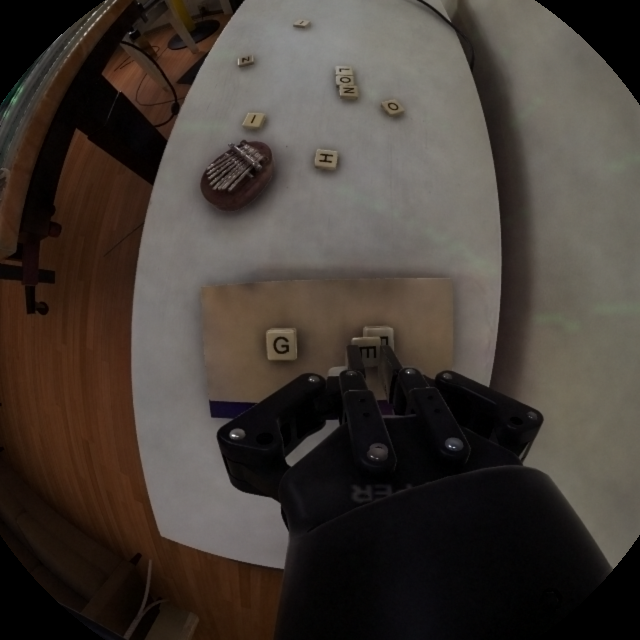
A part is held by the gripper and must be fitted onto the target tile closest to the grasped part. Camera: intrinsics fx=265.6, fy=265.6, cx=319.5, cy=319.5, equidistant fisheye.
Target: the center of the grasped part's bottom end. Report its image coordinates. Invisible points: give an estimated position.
(366, 351)
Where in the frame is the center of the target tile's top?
(380, 342)
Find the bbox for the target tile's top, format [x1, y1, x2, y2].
[365, 327, 394, 357]
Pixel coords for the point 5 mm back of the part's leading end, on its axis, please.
(367, 352)
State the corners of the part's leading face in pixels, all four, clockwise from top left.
(351, 337), (379, 336), (380, 364), (352, 366)
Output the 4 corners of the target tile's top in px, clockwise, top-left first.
(365, 328), (393, 327), (394, 355), (366, 357)
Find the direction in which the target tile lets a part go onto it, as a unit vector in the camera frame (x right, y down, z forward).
[0.02, -0.03, 1.00]
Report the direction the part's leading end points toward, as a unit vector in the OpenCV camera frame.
[0.03, -0.04, 1.00]
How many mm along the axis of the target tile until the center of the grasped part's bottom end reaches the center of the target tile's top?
Can't tell exactly when looking along the axis: roughly 0 to 12 mm. A side view would help.
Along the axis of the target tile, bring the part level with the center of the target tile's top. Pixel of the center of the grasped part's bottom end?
(365, 350)
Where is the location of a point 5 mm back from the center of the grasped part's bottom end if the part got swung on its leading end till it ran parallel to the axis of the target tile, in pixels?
(367, 352)
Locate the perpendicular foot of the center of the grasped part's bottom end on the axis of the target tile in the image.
(380, 342)
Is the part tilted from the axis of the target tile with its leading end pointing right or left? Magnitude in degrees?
Unclear from this view: probably between 4.0° left and 29.0° right. I'd look again from closer, or from another side.
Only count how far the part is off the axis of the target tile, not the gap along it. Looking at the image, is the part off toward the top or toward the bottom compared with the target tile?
It's off toward the bottom of the image.
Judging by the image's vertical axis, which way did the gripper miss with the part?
Down
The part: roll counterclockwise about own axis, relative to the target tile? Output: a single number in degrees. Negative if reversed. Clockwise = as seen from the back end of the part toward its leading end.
0.6
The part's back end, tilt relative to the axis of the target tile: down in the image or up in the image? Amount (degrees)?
Hard to tell from this view: probably between 8.0° up and 24.0° down. I'd look again from closer, or from another side.
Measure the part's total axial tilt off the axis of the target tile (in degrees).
0.7°
